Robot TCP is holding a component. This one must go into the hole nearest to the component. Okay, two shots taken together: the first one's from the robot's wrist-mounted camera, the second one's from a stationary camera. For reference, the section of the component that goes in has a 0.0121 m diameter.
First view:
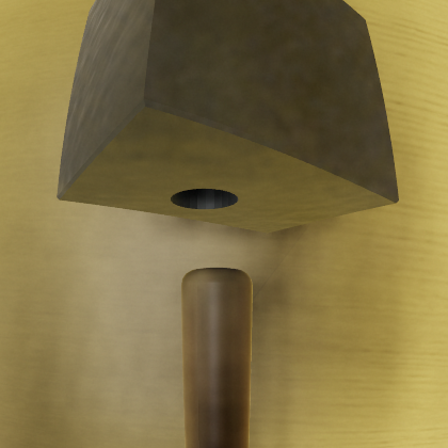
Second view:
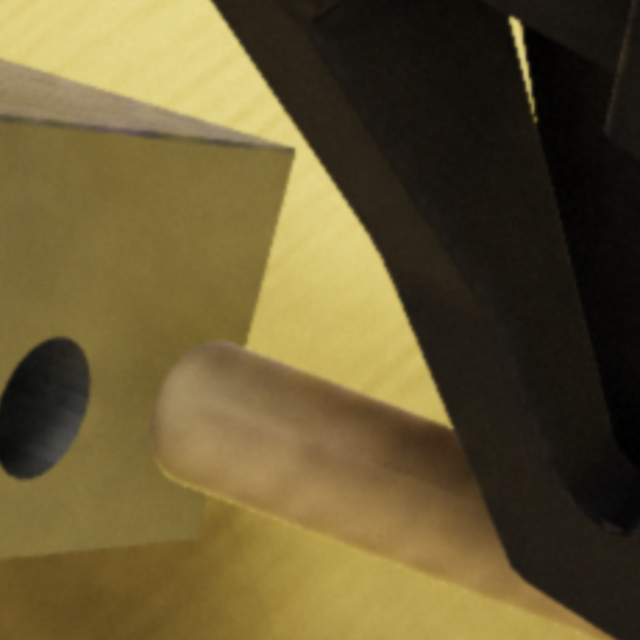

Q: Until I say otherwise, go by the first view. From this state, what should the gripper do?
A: Shift the component 2 mm left and 4 mm farther from the camera. Then guide it straight in.
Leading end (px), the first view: [217, 270]
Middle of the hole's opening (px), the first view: [204, 199]
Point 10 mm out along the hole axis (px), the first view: [204, 251]
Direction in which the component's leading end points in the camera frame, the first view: [0.00, -1.00, 0.06]
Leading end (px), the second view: [183, 404]
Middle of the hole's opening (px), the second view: [43, 408]
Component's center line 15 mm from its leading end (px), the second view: [333, 463]
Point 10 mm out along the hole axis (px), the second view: [135, 445]
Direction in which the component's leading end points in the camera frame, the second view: [-0.77, -0.32, 0.56]
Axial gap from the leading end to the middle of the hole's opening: 14 mm
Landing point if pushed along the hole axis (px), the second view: [51, 354]
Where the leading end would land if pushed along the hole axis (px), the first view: [216, 192]
